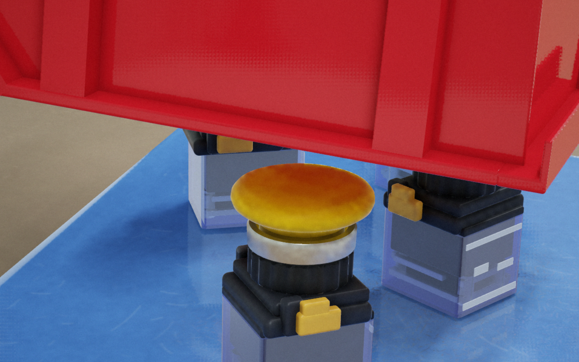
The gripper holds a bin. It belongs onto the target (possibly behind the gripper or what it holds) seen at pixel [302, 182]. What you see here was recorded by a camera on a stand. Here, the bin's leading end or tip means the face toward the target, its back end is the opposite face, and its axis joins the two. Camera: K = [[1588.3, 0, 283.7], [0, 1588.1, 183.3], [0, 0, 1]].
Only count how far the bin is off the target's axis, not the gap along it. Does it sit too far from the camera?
Yes.
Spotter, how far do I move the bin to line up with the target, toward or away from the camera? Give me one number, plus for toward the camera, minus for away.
+8 mm
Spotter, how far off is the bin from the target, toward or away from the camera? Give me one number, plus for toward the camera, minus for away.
-8 mm
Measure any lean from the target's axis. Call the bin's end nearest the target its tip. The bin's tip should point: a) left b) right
b
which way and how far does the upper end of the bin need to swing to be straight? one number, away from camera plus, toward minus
-5°
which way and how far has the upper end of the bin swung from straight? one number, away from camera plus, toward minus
+5°
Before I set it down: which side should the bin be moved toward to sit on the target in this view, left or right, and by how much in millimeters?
Left, 5 millimeters
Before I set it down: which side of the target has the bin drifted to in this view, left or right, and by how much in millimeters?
Right, 5 millimeters
